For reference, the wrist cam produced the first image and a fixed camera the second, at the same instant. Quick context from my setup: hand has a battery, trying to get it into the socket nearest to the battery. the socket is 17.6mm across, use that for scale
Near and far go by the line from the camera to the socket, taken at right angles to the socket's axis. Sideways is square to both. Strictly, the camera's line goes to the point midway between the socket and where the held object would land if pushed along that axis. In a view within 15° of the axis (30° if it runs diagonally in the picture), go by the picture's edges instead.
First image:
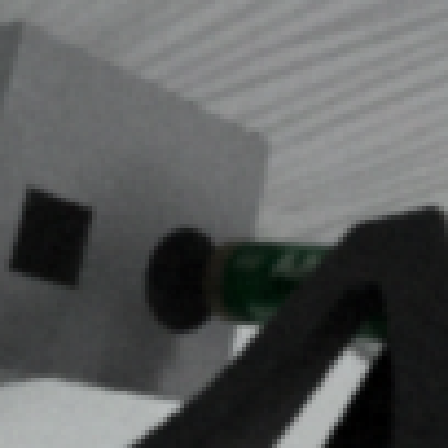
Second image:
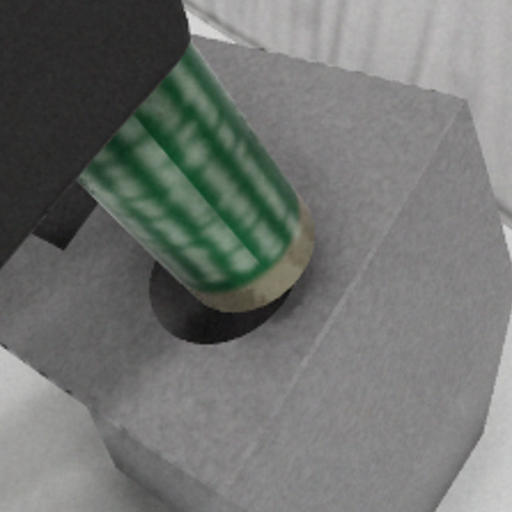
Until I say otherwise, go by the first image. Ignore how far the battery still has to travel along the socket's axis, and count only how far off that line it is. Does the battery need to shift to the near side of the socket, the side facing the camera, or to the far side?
near
